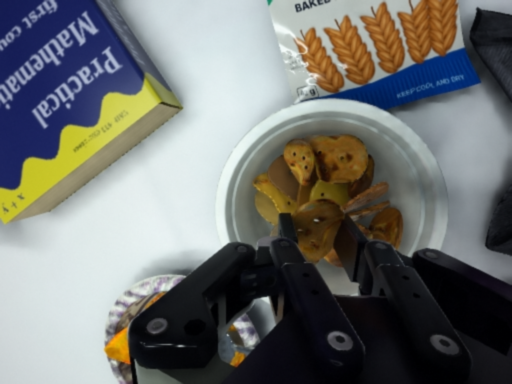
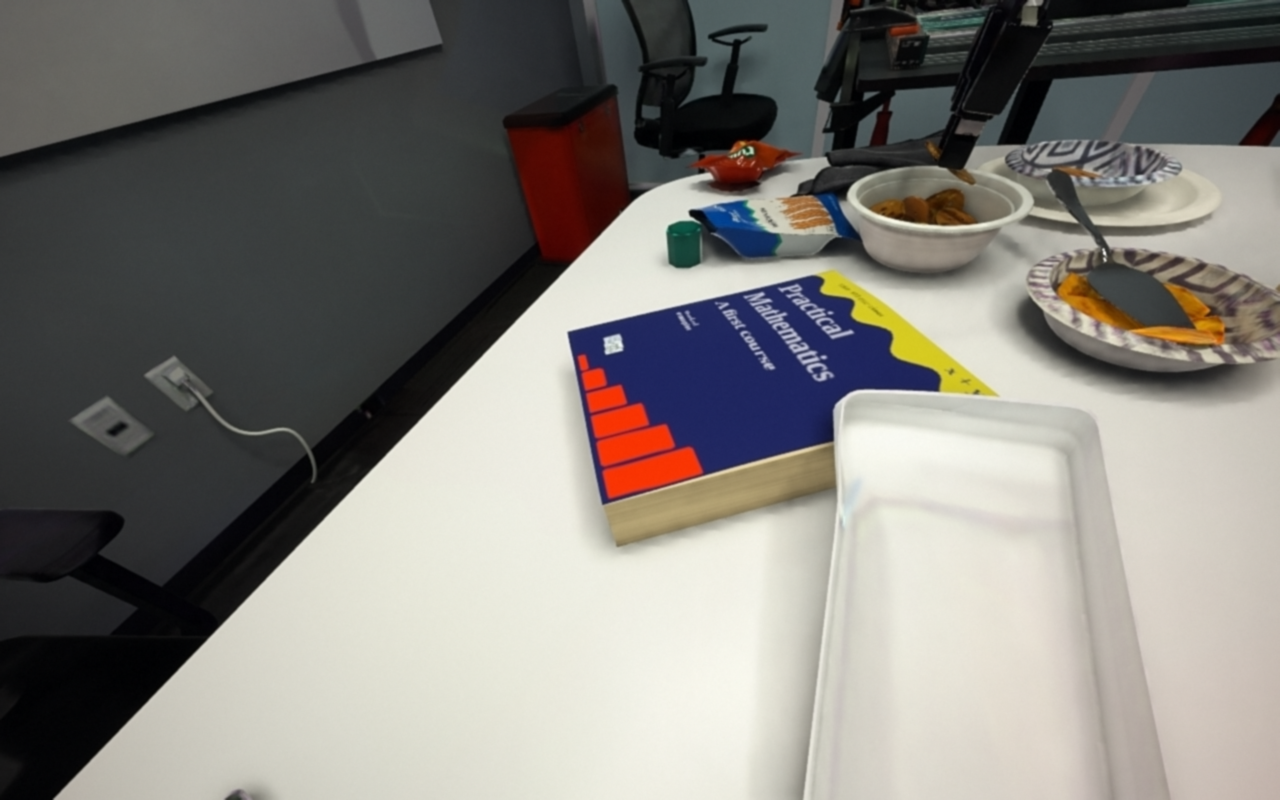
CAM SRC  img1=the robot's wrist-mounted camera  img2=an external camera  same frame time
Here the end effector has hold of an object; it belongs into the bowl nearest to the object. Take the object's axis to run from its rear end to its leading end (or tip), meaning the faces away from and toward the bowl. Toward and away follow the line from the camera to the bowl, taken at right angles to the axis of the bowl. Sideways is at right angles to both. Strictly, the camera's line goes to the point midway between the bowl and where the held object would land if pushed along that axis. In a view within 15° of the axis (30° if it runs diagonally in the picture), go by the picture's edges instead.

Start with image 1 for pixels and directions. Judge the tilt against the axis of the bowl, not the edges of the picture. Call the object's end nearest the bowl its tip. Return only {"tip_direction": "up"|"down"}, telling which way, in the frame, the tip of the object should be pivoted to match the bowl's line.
{"tip_direction": "down"}

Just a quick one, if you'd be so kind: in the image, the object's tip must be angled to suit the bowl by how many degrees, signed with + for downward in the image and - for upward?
+34.1°

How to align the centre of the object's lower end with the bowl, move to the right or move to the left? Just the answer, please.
right
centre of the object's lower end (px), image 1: (311, 230)
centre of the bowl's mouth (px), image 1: (324, 216)
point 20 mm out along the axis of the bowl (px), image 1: (327, 224)
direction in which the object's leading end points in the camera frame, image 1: [0.13, -0.68, 0.72]
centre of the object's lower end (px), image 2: (948, 165)
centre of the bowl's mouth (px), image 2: (934, 193)
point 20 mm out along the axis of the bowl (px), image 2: (941, 171)
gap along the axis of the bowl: 2.9 cm
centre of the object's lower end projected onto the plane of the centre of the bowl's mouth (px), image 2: (937, 197)
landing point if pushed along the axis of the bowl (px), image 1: (309, 218)

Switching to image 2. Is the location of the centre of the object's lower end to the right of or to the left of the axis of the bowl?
right
